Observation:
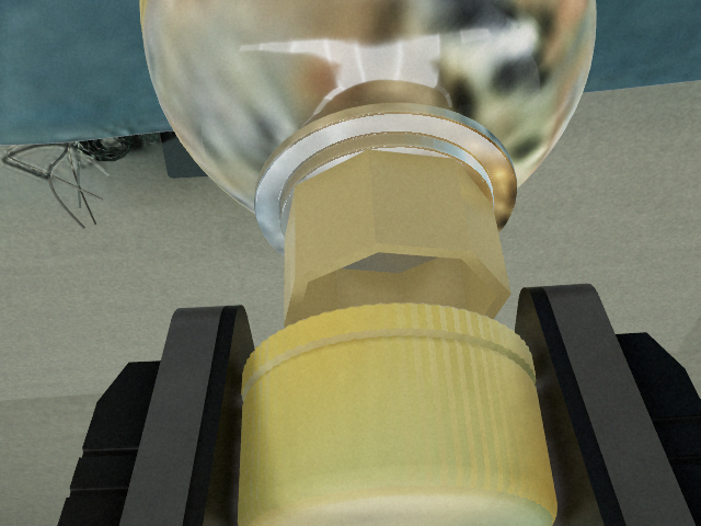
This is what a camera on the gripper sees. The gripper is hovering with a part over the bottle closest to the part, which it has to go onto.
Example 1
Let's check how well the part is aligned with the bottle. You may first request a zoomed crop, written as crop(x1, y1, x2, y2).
crop(160, 116, 570, 526)
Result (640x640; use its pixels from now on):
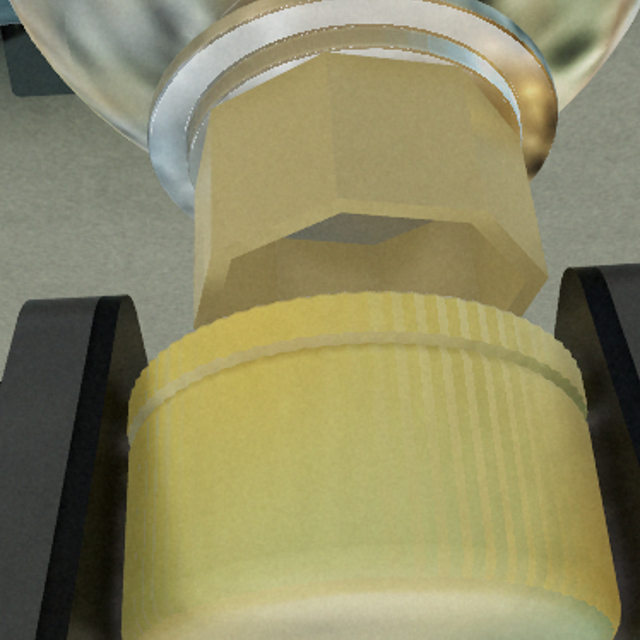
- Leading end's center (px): x=354, y=408
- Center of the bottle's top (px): x=367, y=303
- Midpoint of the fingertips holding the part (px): x=355, y=436
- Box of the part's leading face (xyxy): [130, 288, 581, 495]
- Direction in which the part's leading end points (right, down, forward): [-0.03, -0.81, 0.58]
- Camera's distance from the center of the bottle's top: 8.0 cm
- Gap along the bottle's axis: 7 mm
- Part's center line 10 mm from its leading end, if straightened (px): x=366, y=550
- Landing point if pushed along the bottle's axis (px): x=347, y=318
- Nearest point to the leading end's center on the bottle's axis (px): x=376, y=394
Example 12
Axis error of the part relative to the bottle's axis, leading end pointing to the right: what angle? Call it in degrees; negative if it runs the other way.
1
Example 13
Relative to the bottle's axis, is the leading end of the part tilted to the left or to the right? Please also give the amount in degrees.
1 degree right
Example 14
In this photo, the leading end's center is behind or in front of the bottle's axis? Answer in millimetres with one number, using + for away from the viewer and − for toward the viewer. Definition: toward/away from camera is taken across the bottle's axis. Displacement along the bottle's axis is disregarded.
2
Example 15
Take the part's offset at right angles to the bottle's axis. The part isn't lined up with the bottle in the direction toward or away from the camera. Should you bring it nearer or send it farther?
Nearer
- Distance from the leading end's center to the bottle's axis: 2 mm
